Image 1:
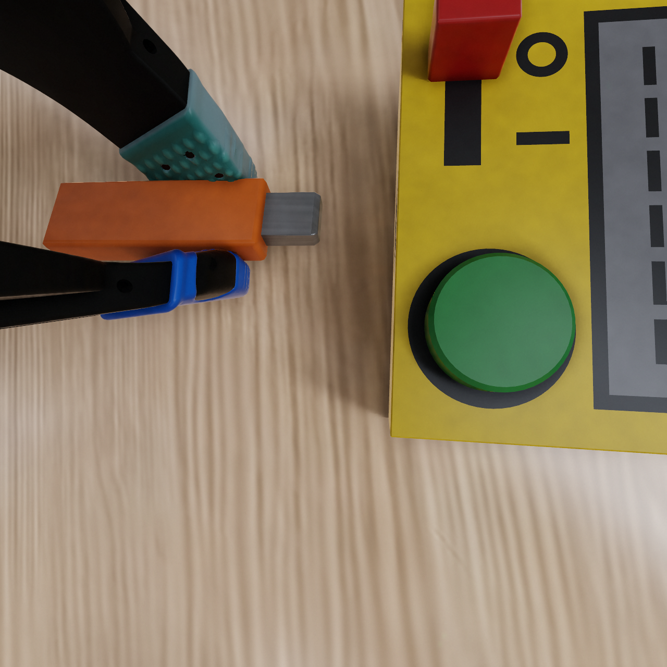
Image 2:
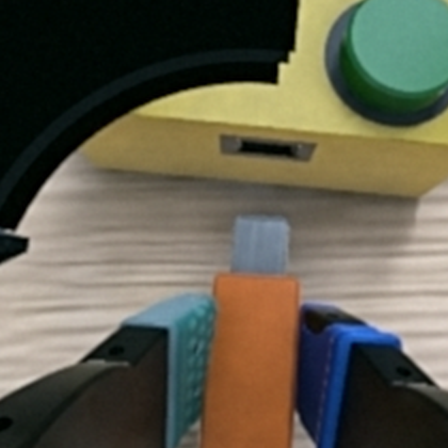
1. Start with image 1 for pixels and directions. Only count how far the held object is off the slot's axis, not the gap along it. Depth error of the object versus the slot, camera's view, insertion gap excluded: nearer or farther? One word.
nearer

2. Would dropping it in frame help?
Yes
